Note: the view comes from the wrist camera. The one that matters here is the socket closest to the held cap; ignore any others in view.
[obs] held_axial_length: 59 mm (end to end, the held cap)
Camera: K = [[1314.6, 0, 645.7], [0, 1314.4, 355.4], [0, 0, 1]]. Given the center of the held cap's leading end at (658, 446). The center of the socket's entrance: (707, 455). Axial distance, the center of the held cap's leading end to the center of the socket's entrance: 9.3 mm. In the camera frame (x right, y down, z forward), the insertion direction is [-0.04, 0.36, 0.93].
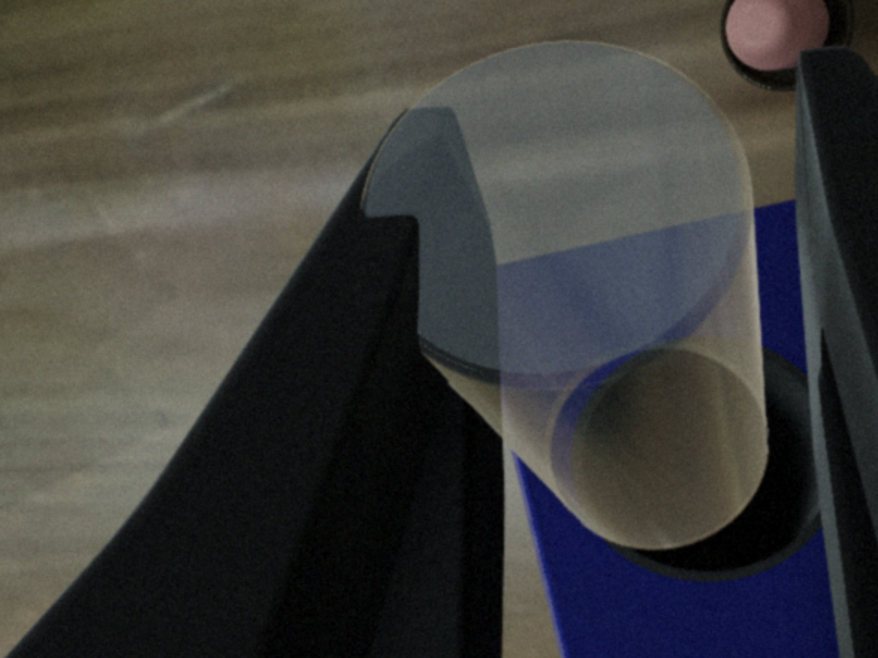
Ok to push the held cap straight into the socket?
Not yet. Tilt the held cap's back end 6° right and 7° to the far side, pivoting on its leading end. Shift the held cap 4.8 mm right and 3.1 mm to the far side. Then slide it straight in.
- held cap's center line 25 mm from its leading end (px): (632, 376)
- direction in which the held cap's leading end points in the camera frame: [0.09, 0.27, 0.96]
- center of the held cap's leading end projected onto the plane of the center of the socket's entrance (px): (653, 474)
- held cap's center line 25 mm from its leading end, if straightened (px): (673, 347)
